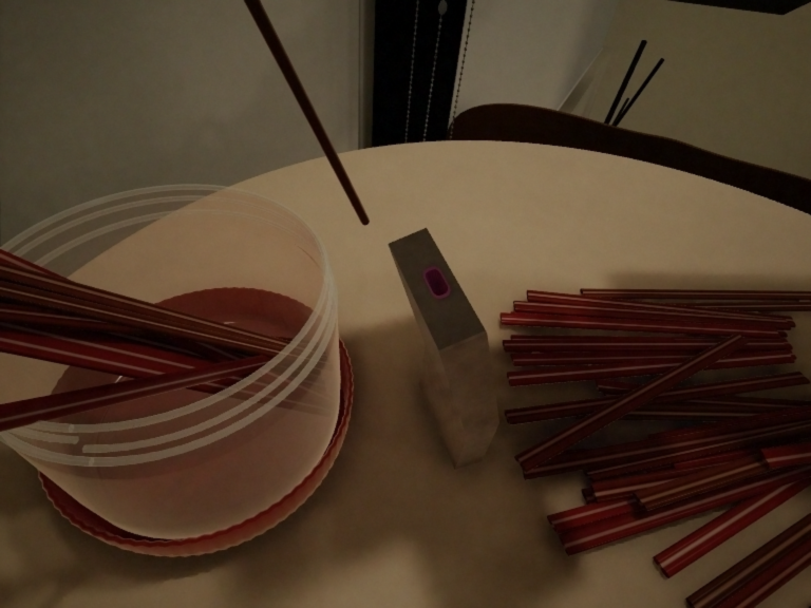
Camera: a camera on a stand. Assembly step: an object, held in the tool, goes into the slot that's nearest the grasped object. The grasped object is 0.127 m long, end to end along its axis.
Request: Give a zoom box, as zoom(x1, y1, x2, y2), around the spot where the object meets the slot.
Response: zoom(260, 100, 540, 380)
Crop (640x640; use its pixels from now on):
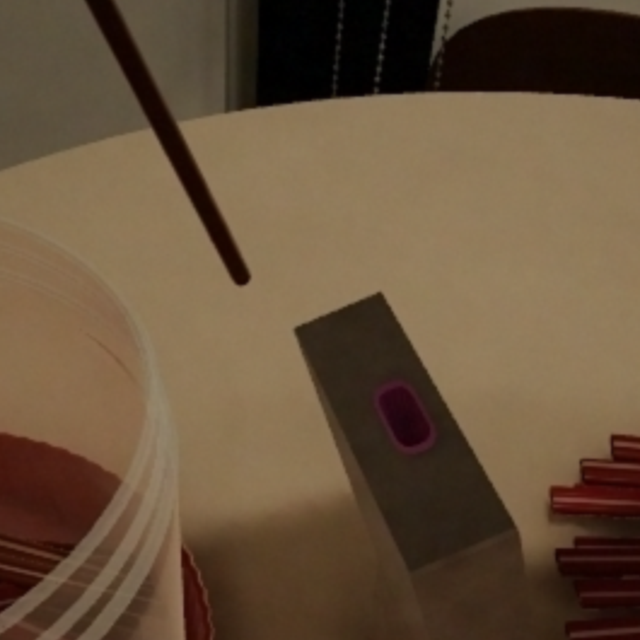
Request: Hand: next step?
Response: Swing the object's back end 4° right, pivoting on its leading end. Shift the object 10.1 mm right and 3.9 mm toward the camera. Then push it straight in.
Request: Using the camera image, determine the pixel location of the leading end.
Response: [235, 263]
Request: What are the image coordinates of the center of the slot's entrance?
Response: [404, 416]
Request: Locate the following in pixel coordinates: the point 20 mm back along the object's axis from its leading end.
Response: [129, 57]
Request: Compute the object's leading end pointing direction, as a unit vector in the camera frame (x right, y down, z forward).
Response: [0.29, 0.55, 0.78]
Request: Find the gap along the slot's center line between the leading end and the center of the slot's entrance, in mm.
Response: 21.9 mm
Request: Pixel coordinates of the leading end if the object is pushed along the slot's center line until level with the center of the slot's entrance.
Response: [299, 420]
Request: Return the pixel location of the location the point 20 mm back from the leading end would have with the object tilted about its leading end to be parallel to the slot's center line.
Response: [149, 50]
